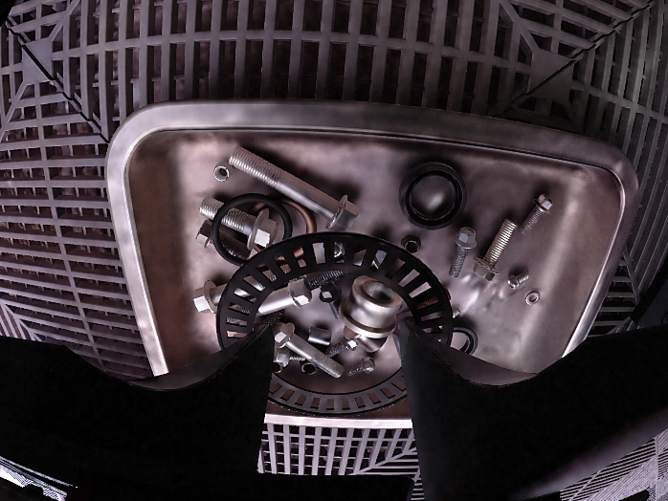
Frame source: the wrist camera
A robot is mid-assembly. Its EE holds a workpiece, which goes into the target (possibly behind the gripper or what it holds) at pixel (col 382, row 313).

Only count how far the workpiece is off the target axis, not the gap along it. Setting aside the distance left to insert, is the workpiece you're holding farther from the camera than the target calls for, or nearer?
Nearer

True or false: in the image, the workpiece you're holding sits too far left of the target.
True

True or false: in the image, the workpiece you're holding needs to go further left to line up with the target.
False
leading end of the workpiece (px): (334, 339)
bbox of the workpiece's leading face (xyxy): [217, 230, 451, 412]
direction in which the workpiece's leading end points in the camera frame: [0.01, -0.45, 0.89]
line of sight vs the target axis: 38°
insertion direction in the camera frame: [0.01, -0.46, 0.89]
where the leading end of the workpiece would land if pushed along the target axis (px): (335, 296)
